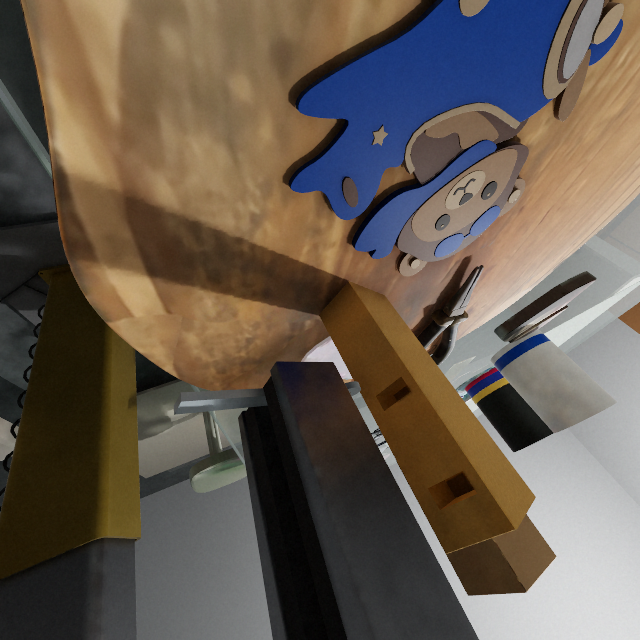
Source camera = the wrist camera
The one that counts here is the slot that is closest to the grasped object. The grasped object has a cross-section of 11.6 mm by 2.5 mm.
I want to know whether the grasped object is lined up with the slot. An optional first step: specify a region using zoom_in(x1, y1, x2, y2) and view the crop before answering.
zoom_in(340, 350, 440, 450)
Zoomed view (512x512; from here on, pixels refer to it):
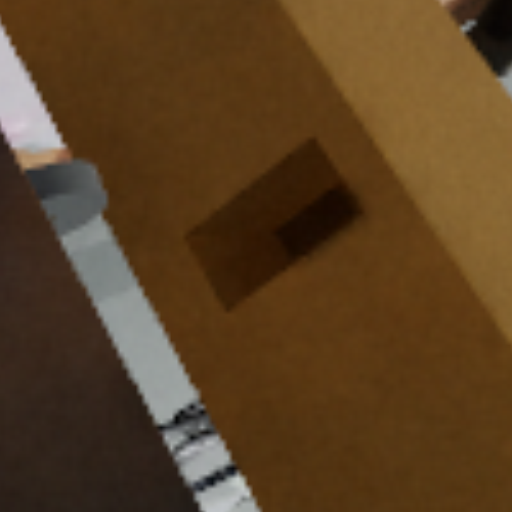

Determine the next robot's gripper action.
Swing the grasped object's rear end 8 degrees nearer to the camera, pivoting on its leading end. Twist it 6 degrees anticlockwise, as seen from its rear end. Shift the grasped object 2 mm toward the bottom of the picture. Then guide it straight in.
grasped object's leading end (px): (85, 206)
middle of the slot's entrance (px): (269, 225)
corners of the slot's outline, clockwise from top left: (183, 236), (313, 134), (364, 212), (226, 313)
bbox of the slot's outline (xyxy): [183, 134, 364, 313]
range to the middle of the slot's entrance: 14.0 cm
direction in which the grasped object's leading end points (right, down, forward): [0.79, 0.10, 0.60]
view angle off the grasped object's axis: 45 degrees
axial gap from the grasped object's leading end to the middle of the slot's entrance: 26 mm
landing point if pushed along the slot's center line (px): (261, 200)
